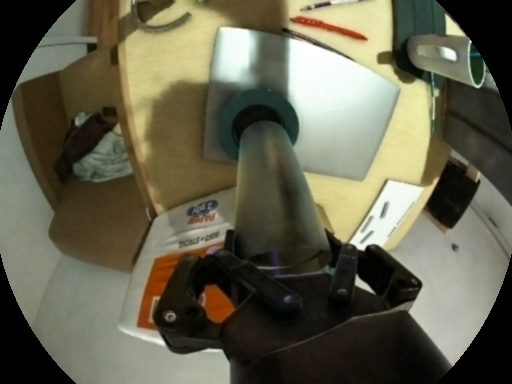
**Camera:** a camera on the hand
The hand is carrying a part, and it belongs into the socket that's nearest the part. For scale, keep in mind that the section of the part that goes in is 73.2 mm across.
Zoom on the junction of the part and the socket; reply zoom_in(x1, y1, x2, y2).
zoom_in(140, 80, 390, 330)
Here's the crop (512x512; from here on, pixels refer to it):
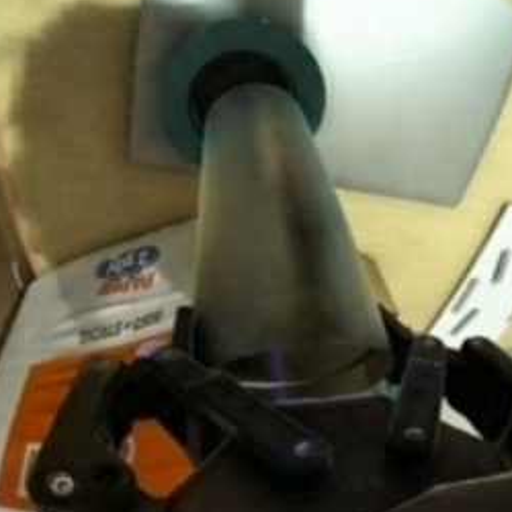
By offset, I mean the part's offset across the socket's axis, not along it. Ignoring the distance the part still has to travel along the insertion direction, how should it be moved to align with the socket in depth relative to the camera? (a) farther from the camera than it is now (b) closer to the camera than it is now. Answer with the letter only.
b
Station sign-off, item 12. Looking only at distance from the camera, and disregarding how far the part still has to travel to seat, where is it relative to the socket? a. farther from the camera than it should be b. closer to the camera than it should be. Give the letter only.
a
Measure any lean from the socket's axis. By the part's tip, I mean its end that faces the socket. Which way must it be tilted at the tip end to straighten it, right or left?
left
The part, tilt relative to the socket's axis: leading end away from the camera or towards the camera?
towards
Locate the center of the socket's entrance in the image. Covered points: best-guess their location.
(242,103)
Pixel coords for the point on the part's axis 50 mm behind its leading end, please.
(261,166)
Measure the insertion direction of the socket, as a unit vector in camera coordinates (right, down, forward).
[-0.06, -0.60, 0.80]
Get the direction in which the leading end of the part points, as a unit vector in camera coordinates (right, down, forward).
[-0.05, -0.72, 0.69]
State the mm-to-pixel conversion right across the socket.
1.4
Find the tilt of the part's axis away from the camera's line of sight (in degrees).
31 deg
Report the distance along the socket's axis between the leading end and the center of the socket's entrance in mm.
Hard to tell from this far: roughly 0 to 26 mm. A closer look would help.
